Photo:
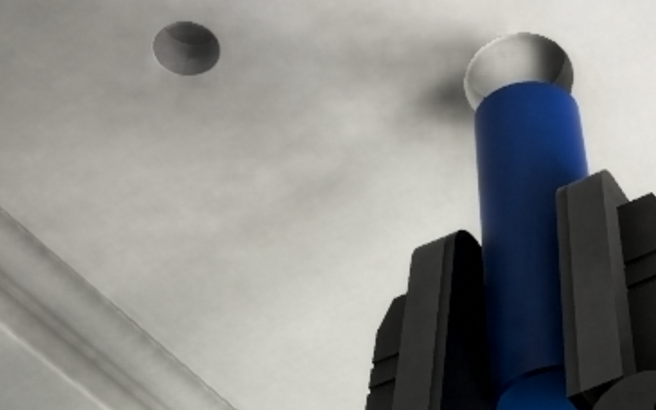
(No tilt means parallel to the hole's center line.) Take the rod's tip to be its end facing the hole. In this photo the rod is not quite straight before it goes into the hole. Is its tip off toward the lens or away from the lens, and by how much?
Toward the lens, 12°
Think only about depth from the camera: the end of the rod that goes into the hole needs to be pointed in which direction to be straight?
Away from the camera
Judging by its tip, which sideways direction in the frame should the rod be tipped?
Left
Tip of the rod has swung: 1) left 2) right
2
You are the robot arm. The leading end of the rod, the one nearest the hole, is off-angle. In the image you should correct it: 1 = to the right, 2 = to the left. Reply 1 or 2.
2
